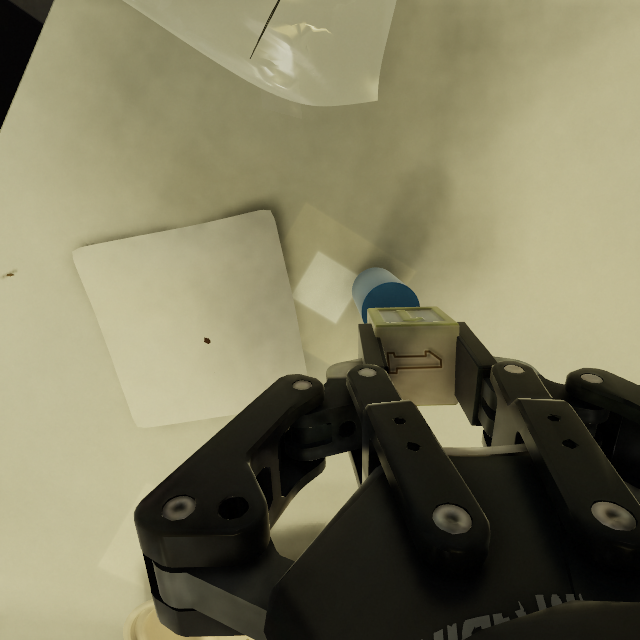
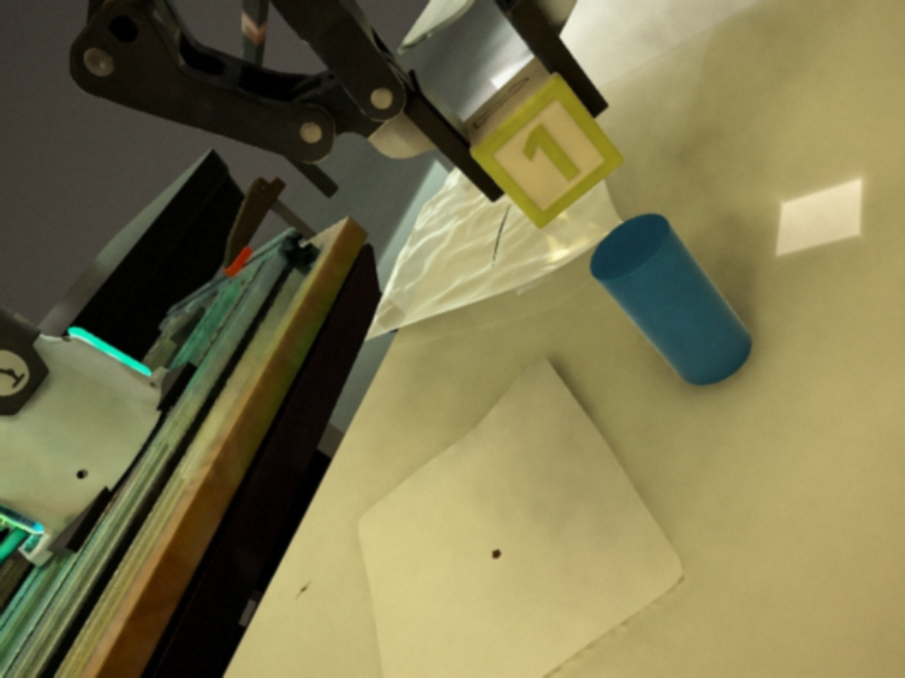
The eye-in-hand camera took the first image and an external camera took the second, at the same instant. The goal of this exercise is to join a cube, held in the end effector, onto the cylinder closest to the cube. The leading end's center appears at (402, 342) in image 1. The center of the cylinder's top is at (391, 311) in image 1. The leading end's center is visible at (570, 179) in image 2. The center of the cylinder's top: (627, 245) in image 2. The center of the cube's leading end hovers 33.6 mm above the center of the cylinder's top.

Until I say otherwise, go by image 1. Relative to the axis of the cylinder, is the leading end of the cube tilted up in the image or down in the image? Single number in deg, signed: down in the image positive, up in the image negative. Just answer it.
2
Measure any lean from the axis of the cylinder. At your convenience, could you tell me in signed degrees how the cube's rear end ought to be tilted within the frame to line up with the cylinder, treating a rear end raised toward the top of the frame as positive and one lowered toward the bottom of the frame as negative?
-2°
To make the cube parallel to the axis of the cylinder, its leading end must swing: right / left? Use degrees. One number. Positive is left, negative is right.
1
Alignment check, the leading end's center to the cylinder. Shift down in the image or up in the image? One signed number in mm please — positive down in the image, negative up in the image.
-6
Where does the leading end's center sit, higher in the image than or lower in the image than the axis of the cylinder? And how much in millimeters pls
6 mm lower
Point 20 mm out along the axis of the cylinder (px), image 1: (398, 321)
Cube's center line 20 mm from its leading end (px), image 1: (412, 356)
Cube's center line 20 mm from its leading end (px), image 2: (527, 128)
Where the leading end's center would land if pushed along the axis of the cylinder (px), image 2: (630, 255)
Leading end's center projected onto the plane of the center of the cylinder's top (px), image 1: (389, 322)
